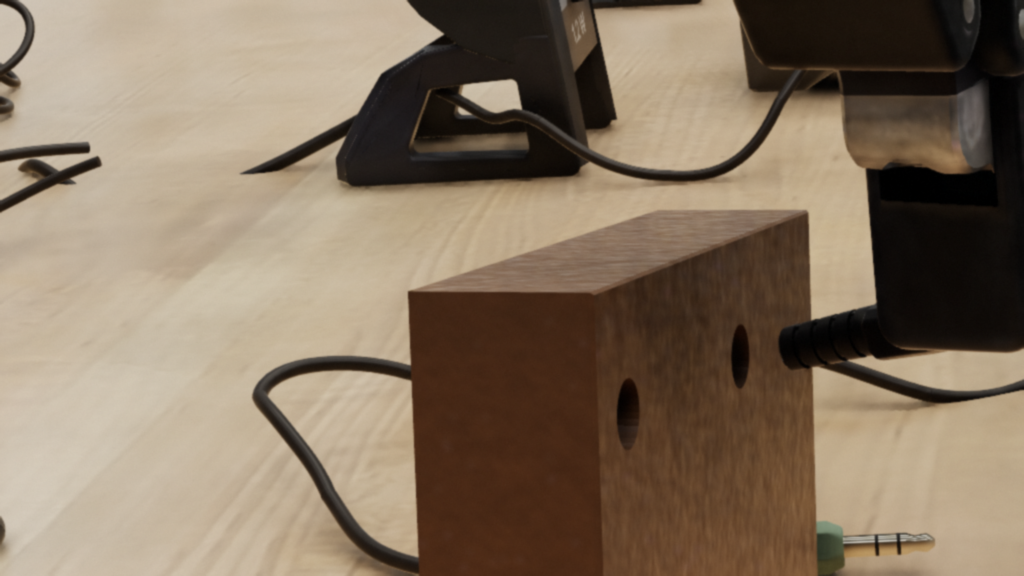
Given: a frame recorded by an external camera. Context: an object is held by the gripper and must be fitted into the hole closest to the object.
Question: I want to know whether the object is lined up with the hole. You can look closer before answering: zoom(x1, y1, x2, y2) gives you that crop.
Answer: zoom(660, 220, 910, 470)
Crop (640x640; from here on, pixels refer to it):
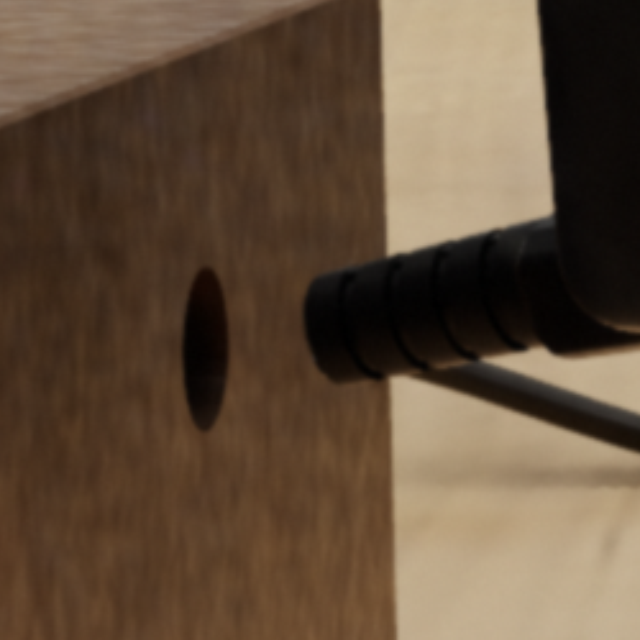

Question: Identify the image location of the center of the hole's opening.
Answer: (205, 349)

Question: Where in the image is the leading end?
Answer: (328, 331)

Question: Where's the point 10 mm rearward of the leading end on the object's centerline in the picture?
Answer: (486, 295)

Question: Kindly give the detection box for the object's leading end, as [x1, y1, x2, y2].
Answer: [297, 274, 358, 388]

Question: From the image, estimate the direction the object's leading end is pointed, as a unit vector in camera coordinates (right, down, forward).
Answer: [-0.81, 0.21, 0.55]

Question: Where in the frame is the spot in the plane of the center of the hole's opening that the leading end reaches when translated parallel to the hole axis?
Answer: (194, 329)

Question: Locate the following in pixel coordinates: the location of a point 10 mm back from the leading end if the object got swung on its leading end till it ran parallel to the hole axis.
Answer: (506, 334)

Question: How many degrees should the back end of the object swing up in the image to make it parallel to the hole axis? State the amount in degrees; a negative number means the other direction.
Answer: -12

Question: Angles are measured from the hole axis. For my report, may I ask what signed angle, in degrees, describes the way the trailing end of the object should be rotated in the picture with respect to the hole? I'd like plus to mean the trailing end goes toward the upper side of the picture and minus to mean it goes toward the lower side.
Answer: -12°

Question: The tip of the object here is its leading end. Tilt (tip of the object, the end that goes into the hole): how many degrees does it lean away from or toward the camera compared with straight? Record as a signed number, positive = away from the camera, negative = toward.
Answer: 14°

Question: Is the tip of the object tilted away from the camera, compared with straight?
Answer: Yes

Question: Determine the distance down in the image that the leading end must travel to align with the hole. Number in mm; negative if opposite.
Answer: 1

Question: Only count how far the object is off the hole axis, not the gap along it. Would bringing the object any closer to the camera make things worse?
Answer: Yes

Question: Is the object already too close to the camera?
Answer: Yes
